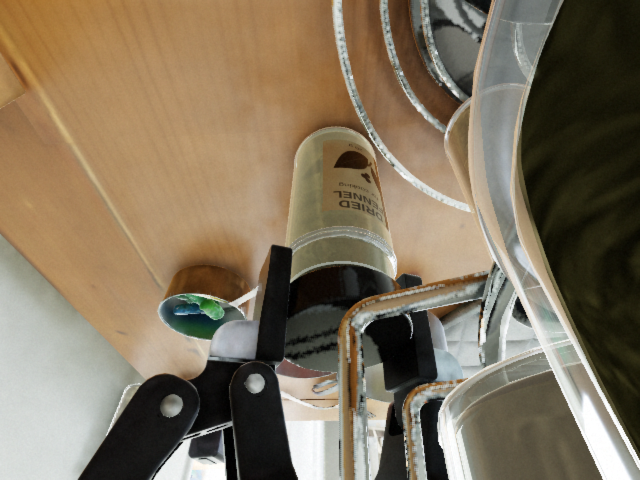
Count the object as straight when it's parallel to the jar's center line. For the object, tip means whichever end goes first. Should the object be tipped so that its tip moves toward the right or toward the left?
Its tip should move toward the right.
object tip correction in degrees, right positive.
3.5
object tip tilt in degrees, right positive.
-3.5
